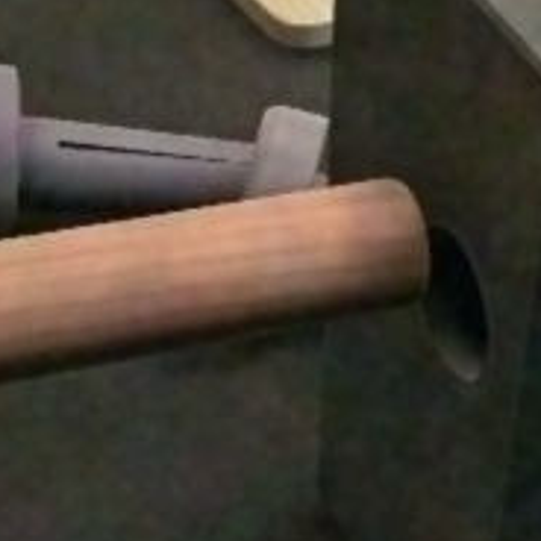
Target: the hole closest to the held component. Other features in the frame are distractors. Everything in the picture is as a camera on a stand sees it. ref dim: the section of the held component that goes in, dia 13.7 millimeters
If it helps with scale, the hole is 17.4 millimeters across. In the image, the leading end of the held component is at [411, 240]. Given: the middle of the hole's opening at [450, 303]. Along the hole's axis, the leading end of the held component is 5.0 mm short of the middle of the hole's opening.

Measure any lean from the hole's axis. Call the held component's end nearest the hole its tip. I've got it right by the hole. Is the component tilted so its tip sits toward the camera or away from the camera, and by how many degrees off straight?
Tip toward the camera, 3°

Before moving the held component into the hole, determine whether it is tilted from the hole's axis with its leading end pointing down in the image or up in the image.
Down

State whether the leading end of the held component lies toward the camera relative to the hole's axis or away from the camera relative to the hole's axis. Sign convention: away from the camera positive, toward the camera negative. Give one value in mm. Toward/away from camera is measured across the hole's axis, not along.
-6

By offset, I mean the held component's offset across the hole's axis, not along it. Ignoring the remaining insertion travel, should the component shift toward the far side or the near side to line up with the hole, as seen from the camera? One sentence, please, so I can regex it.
It should shift toward the far side.

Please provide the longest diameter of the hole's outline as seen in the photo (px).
158 px

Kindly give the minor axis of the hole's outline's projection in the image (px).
60 px

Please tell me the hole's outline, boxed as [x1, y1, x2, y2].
[416, 226, 487, 379]

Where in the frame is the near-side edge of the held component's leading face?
[432, 233]

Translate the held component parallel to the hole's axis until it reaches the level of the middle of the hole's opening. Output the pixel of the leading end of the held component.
[454, 230]
